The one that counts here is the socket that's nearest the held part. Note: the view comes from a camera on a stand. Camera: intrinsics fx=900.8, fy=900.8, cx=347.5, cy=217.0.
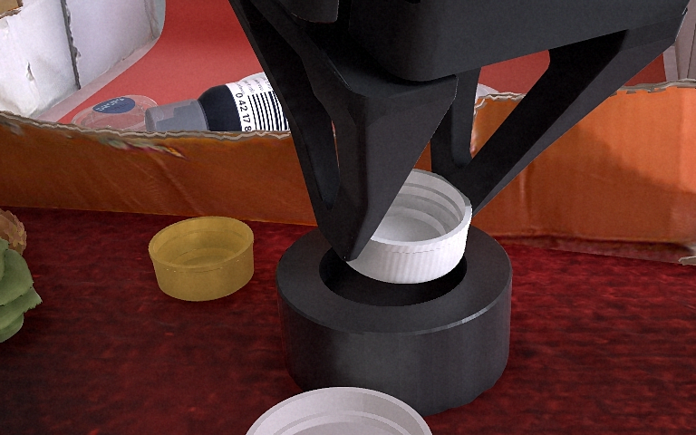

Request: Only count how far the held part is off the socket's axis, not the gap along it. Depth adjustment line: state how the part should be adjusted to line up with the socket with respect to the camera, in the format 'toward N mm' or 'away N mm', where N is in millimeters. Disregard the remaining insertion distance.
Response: toward 4.3 mm
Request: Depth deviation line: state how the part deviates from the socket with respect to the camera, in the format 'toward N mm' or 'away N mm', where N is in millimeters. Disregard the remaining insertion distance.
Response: away 4.3 mm
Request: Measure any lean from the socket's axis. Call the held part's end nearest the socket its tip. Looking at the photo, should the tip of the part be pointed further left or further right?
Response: It should be pointed further right.
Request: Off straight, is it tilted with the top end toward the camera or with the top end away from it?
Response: Top toward
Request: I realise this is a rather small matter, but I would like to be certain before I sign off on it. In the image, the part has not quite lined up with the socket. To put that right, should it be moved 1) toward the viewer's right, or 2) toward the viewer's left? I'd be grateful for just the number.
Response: 2
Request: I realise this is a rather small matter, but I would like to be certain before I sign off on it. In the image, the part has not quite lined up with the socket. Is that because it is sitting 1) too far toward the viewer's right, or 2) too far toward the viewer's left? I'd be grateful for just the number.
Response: 1
